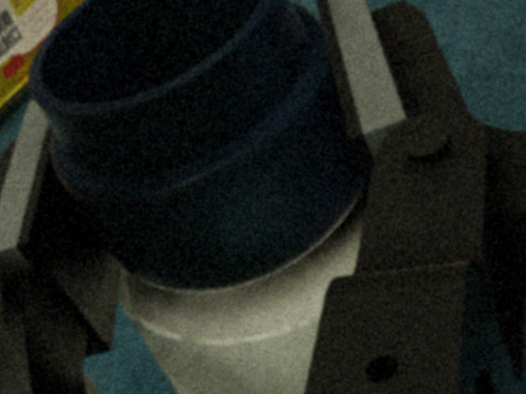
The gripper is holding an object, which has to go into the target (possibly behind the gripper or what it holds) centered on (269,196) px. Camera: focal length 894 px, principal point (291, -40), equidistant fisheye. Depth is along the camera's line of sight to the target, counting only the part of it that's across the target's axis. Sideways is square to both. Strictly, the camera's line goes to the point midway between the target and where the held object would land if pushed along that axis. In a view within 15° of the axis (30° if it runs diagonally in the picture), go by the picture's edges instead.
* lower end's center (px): (240, 188)
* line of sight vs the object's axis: 52°
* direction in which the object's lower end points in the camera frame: [0.36, 0.82, 0.44]
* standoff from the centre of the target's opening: 1.9 mm
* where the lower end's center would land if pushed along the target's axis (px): (245, 197)
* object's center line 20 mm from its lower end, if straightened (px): (180, 86)
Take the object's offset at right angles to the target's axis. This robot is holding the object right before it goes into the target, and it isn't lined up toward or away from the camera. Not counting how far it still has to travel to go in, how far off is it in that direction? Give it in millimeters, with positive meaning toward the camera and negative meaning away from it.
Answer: -2.6 mm
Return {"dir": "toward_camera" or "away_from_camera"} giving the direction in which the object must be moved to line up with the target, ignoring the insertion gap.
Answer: {"dir": "toward_camera"}
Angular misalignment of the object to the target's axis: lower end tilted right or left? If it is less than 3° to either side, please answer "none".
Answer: none
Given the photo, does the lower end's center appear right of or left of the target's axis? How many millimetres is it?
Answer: 3.1 mm left
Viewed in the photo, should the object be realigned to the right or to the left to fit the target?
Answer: Right
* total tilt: 2°
